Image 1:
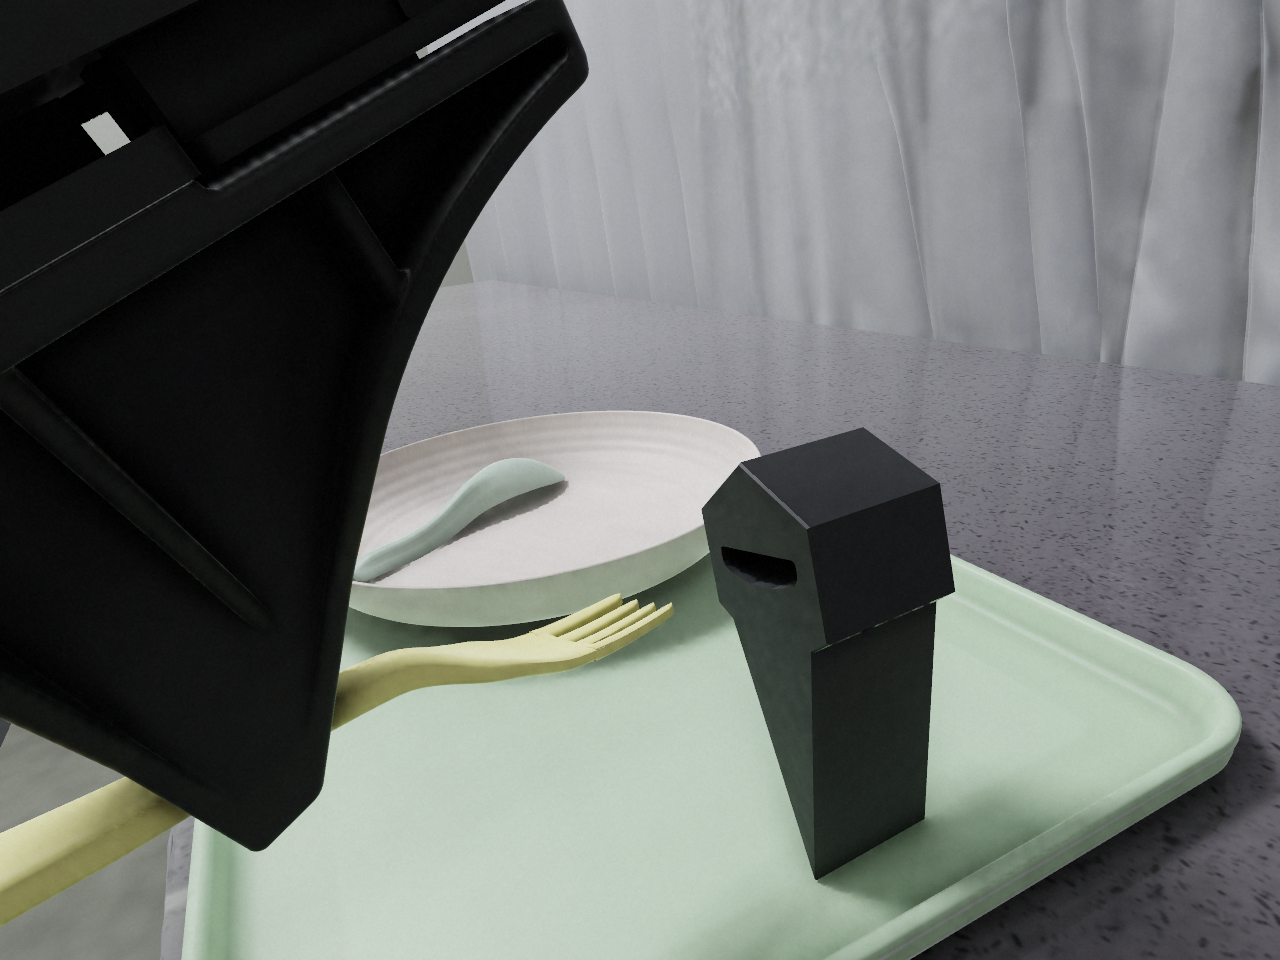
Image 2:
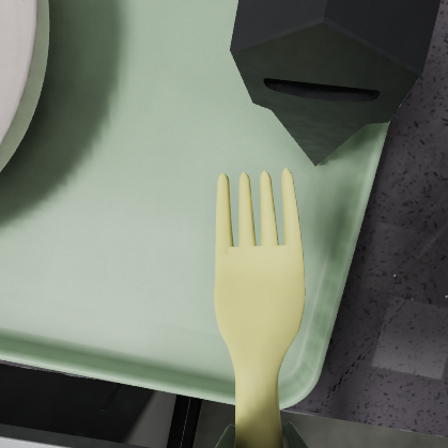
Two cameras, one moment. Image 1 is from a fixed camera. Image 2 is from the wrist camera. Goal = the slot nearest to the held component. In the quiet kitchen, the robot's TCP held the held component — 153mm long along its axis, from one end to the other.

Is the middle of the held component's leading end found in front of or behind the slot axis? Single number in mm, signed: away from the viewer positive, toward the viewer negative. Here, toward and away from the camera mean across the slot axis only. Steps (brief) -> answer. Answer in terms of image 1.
Image 1: leading end at (646, 604), slot at (757, 569)
Image 2: leading end at (254, 171), slot at (319, 92)
Let g be the gap along the axis, d the offset away from image 1's camera, and s the offset downward in image 1
s ≈ -1.0 mm
In image 1 it looks 25.6 mm out along the axis: 0.87 g + 0.5 d = 25.6
In image 2 it looks -13.2 mm across the axis (right is positive): -0.91 d + 0.41 s = -13.2
Solving: g = 21.3 mm, d = 14.1 mm
Final answer: 14.1

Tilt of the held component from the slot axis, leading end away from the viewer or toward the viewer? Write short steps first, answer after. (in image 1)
If it were straight, the held component would be seen about 69° from end-on
It's seen about 57° from end-on
Its rear end leans 69 - 57 = 12° toward the viewer, so its leading end points away from the viewer
Final answer: away
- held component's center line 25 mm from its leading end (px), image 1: (554, 654)
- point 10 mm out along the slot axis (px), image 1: (718, 583)
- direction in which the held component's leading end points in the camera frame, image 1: [0.75, -0.31, 0.59]
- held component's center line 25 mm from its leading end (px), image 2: (258, 259)
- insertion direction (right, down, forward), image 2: [0.20, -0.97, -0.10]
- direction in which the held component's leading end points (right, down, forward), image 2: [-0.04, -0.99, -0.12]
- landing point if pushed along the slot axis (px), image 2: (270, 92)
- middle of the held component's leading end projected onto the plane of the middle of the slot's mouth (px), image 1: (727, 575)

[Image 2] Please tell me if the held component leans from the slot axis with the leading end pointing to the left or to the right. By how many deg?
left, 14°

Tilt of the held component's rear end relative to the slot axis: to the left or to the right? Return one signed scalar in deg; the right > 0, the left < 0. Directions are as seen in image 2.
14

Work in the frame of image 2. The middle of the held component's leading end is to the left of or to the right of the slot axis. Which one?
left
